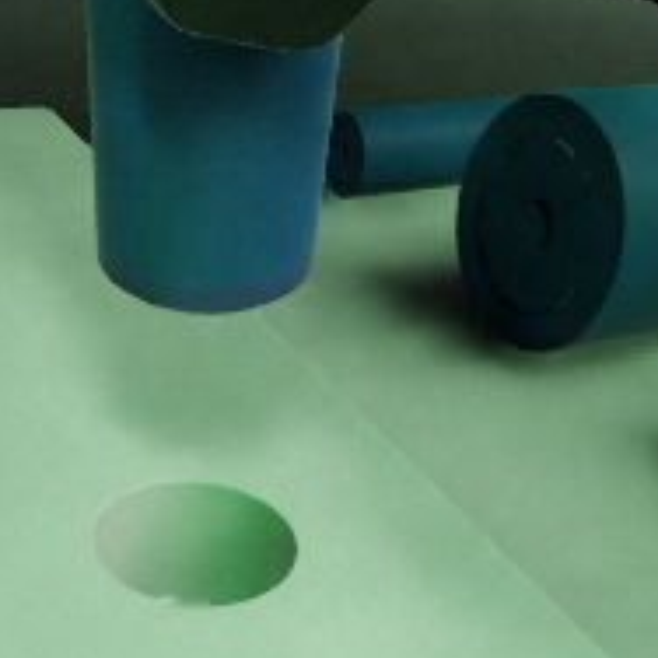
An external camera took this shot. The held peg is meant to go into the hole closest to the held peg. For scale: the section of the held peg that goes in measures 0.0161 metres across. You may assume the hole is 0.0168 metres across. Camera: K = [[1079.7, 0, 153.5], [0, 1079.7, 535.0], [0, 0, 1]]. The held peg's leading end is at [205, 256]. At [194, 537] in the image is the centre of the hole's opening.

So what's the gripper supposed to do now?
Tilt the held peg's tail end 9° away from the viewer, pivoting on its leading end. Move the held peg 1 mm to the right and 5 mm toward the viewer. Then slide it straight in.
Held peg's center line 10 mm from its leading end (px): [211, 125]
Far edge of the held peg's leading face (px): [210, 201]
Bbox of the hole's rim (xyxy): [94, 480, 296, 603]
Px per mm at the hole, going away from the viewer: 7.3
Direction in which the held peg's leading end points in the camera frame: [-0.01, 0.69, 0.72]
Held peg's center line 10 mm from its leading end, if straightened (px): [217, 117]
